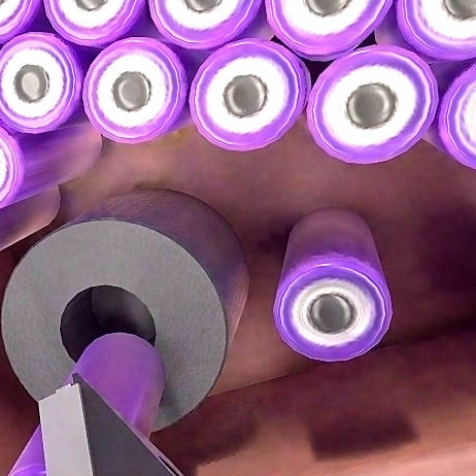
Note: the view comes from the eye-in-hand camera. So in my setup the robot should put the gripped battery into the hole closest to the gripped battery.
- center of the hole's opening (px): [106, 331]
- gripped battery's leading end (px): [122, 371]
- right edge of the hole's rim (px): [156, 338]
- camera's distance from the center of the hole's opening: 17.0 cm
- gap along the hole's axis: 2.2 mm
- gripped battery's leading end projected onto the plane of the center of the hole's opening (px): [124, 368]
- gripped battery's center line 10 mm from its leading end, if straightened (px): [111, 387]

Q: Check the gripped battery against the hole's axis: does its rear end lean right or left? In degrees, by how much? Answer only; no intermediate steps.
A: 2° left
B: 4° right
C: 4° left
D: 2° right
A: B

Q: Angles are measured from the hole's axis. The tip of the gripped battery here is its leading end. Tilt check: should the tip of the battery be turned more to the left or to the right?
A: right

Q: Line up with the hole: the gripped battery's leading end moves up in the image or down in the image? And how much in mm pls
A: 7.6 mm up

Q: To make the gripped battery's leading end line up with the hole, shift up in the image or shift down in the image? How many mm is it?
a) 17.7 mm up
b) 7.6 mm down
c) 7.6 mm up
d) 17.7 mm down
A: c
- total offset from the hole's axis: 8.8 mm
